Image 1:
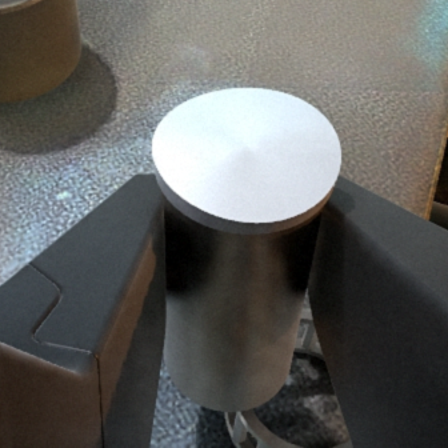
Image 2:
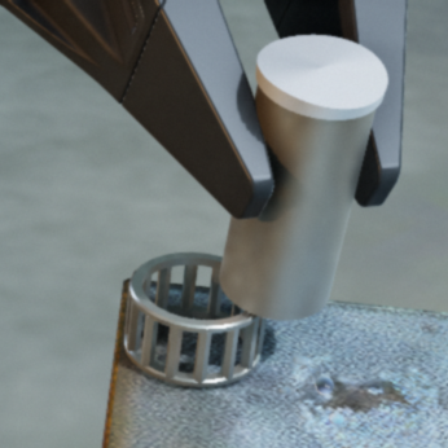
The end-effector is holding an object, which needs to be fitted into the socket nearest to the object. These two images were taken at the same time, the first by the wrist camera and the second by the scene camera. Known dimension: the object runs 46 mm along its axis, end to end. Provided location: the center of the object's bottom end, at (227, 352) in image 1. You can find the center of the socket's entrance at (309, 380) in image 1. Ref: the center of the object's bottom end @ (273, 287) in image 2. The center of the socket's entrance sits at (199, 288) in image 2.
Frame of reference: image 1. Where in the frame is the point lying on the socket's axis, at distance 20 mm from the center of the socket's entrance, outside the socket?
(331, 323)

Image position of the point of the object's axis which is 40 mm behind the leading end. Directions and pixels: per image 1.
(242, 179)

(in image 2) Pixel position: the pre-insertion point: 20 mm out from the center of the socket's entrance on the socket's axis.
(211, 189)

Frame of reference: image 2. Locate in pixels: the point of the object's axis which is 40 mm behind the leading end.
(316, 98)

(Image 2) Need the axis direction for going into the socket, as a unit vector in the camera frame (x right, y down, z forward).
[-0.08, 0.82, 0.57]

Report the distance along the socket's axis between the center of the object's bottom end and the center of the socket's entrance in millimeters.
1.1 mm

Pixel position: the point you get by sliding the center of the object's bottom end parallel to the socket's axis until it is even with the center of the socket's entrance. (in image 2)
(273, 292)

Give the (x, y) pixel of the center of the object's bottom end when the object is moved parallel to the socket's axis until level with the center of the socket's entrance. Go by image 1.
(226, 355)

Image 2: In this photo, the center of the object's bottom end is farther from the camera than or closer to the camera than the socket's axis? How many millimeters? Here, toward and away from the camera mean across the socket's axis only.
farther, 1.7 mm

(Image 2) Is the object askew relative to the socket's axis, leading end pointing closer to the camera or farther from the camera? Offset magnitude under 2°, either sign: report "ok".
farther

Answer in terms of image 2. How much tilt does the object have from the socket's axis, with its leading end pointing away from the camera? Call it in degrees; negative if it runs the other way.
+6

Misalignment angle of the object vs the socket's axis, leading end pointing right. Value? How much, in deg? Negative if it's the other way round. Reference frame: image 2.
-3

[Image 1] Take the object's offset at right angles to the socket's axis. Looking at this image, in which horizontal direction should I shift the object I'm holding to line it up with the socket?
To the right.

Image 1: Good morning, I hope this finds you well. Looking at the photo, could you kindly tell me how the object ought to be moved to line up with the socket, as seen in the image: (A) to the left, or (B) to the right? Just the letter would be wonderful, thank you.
B
